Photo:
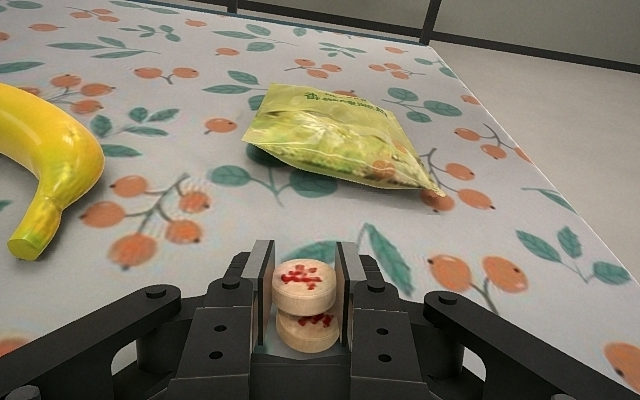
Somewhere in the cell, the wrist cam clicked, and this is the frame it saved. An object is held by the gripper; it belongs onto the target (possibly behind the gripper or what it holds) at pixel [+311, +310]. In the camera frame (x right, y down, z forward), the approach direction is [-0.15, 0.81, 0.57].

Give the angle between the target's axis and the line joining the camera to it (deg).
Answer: 41

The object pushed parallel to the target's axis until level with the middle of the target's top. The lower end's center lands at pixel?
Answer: (303, 301)

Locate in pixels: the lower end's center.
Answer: (304, 296)

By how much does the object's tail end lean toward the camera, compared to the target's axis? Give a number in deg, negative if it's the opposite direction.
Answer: -10

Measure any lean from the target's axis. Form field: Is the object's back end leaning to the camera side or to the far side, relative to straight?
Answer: The back end leans 10° to the far side.

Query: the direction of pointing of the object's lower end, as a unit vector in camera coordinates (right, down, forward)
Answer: [-0.03, 0.91, 0.41]

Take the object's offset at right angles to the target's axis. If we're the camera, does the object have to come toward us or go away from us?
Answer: toward us

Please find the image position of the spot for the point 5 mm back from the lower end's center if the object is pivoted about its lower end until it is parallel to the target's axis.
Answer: (305, 287)

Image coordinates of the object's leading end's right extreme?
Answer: (336, 299)

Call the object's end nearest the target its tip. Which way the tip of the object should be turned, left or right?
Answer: It should be turned to the left.

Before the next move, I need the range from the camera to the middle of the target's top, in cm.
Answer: 16.2 cm

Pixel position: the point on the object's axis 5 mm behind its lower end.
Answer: (304, 285)

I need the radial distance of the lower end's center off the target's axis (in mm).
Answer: 5.0
